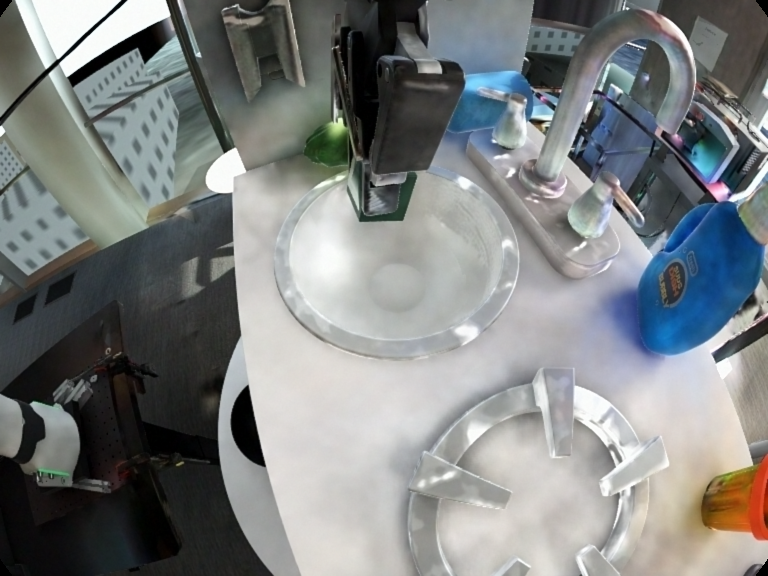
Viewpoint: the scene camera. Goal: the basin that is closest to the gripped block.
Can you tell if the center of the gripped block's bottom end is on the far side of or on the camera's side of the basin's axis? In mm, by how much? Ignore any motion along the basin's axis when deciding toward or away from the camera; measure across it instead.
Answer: far side, 23.0 mm
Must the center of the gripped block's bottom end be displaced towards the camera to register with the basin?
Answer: yes
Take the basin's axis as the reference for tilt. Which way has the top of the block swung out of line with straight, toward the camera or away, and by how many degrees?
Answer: Away from the camera, 10°
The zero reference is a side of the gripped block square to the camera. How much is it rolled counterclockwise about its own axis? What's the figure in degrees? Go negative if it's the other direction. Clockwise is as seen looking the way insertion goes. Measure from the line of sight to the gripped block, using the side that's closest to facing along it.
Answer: +24
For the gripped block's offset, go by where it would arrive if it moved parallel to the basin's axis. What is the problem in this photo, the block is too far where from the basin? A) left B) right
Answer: A
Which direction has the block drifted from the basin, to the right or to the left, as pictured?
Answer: It has drifted to the left.
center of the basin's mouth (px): (396, 236)
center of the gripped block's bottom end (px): (373, 205)
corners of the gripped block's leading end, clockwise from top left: (346, 190), (386, 190), (403, 221), (358, 223)
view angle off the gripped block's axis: 56°
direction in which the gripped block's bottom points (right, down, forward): [-0.21, 0.64, 0.74]
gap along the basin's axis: 7.2 mm
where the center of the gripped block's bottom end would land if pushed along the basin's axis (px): (374, 212)
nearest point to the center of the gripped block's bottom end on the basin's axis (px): (396, 229)
